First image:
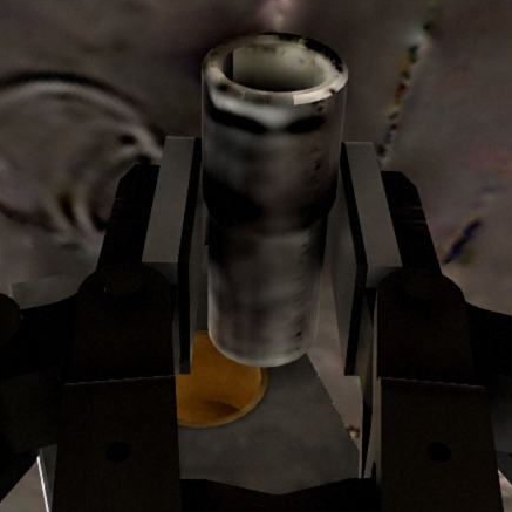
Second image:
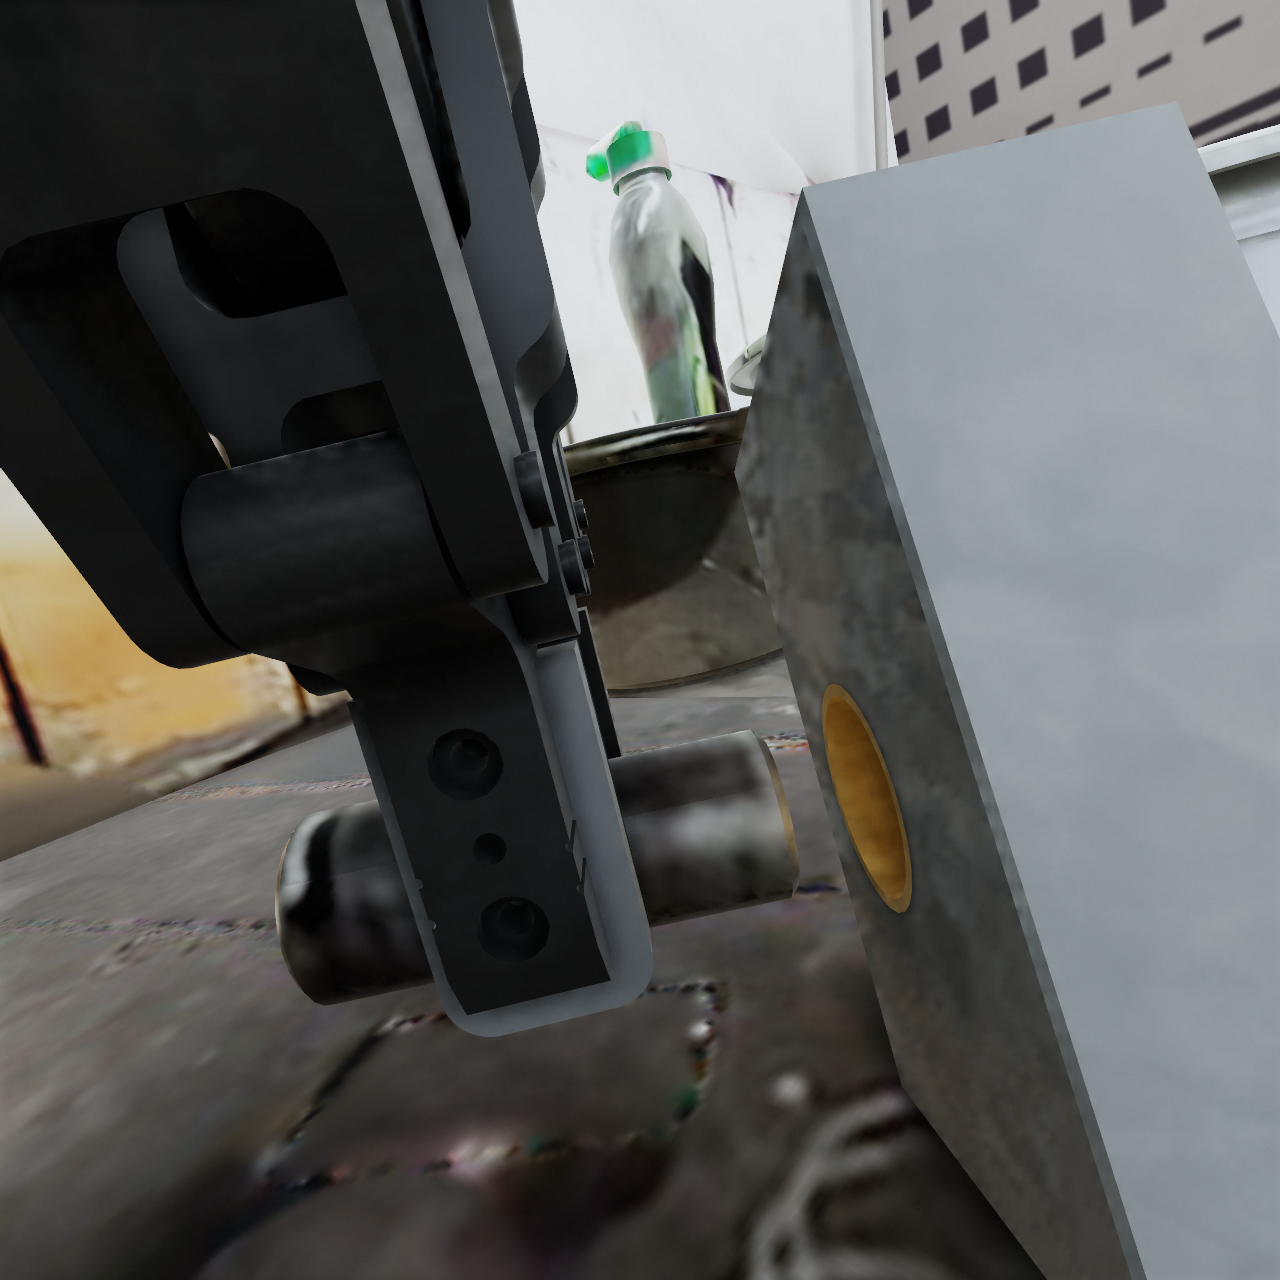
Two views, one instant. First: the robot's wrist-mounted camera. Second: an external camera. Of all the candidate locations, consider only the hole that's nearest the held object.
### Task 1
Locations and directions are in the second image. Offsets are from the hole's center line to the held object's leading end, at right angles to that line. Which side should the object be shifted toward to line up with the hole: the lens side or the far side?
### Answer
the lens side
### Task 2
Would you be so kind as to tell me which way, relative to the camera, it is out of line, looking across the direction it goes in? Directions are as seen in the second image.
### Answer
Away from the camera
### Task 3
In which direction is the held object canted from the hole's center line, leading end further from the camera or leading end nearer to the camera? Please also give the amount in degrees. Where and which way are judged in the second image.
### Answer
0°
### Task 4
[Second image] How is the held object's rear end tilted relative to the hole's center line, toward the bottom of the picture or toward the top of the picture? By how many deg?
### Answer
1° up
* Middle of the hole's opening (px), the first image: [203, 375]
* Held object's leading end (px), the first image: [262, 330]
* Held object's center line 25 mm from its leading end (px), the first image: [267, 229]
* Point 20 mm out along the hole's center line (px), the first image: [203, 297]
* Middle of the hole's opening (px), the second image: [861, 794]
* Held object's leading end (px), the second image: [777, 809]
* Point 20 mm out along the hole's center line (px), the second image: [683, 836]
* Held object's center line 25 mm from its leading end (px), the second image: [582, 850]
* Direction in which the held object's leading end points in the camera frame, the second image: [0.98, -0.20, 0.01]
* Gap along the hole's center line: 7.7 mm
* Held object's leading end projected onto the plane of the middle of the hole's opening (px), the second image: [837, 795]
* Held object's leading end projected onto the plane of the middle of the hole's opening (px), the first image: [261, 359]
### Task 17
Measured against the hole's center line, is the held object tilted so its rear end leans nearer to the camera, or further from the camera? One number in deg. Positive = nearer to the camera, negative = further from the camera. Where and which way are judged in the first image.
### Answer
1
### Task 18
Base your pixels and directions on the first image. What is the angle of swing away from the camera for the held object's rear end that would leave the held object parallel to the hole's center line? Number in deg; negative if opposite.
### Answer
1
